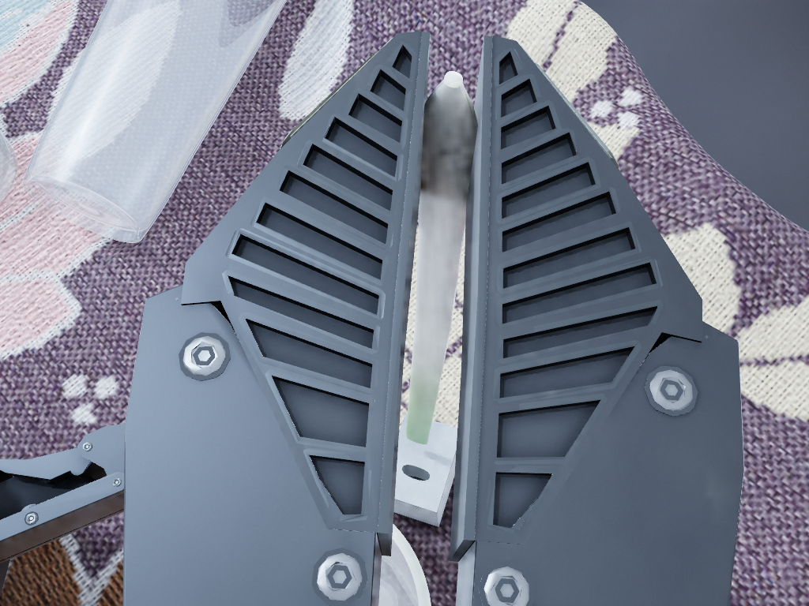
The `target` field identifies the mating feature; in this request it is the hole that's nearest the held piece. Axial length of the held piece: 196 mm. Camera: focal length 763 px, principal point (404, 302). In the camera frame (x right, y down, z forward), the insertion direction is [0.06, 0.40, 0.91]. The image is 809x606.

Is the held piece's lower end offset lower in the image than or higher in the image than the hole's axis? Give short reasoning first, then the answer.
Leading end at (416, 440), hole at (415, 472)
Gap along the axis ≈ 12.2 mm
Pushed straight in, it lands at (417, 447)
Its miss has a component of 24.9 px toward the top of the picture
Scale that way ≈ 2.66 px/mm
Offset = 24.9 / 2.66 = 9.4 mm
So: Higher

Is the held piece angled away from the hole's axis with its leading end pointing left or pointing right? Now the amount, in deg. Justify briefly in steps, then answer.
Leading end at (416, 440)
50 mm back along its center line: (420, 401)
If it were straight, that would be at (409, 401)
The difference has a component of 11.0 px right
At about 3.3 px/mm, that's 11.0 / 3.3 = 3.3 mm
Its back end leans asin(3.3 / 50) = 4° that way, so its leading end points left
So: 4° left

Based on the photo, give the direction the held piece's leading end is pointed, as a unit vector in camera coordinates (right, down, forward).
[-0.01, 0.40, 0.92]

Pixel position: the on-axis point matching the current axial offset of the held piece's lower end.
(414, 466)
